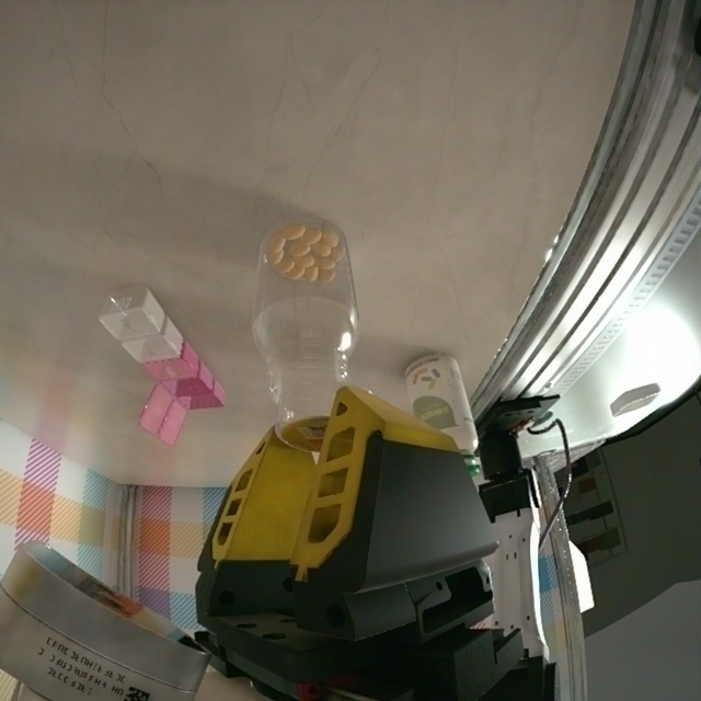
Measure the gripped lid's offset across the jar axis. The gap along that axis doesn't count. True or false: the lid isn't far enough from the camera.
True
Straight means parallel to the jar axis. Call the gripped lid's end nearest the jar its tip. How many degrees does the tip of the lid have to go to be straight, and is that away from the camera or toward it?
2°, toward the camera
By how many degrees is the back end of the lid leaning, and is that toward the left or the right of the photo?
7°, toward the left.
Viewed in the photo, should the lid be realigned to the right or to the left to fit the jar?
Left
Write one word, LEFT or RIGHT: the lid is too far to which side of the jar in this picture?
RIGHT
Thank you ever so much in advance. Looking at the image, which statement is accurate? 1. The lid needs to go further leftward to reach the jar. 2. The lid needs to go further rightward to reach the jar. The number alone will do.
1
